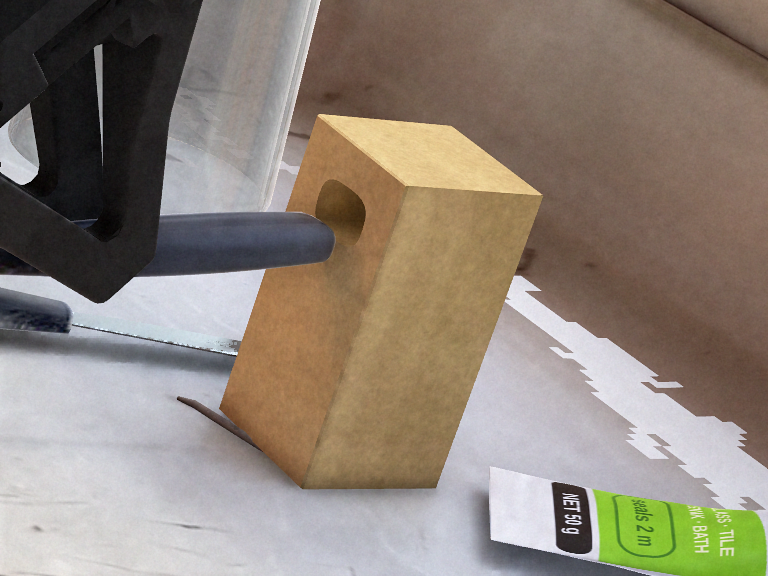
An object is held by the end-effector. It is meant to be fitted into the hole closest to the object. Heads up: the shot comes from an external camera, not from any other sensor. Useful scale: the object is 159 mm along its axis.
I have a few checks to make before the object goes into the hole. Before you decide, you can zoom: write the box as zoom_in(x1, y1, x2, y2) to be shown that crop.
zoom_in(100, 110, 430, 440)
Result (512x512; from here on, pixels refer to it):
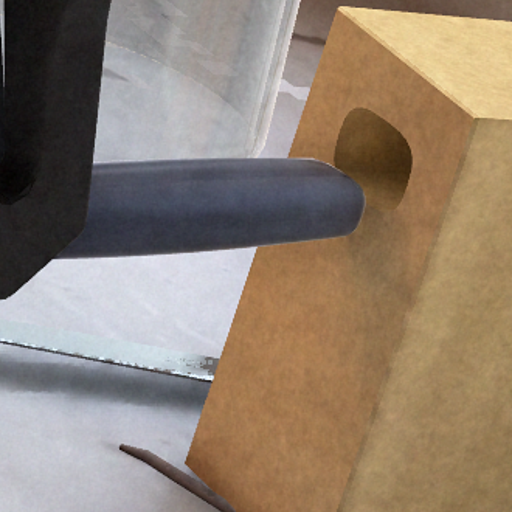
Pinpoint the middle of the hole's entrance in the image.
(372, 159)
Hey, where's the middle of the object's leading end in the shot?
(343, 196)
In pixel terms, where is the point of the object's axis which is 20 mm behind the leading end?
(230, 203)
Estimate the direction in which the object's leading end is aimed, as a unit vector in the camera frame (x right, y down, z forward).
[0.68, -0.06, 0.73]
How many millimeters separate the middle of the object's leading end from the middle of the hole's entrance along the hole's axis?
4.2 mm
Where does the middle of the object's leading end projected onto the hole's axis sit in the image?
(346, 157)
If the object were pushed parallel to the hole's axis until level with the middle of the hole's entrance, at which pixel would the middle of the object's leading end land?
(369, 197)
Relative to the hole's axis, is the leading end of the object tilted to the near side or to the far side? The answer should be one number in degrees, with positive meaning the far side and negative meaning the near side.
9
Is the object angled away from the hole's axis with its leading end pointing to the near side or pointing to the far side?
far side
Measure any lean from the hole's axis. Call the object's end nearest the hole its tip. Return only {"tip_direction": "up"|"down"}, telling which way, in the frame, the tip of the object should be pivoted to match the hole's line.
{"tip_direction": "down"}
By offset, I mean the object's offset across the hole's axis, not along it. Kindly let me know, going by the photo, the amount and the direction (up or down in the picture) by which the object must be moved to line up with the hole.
Up, 4.8 mm
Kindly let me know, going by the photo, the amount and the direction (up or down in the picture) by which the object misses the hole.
Down, 4.8 mm
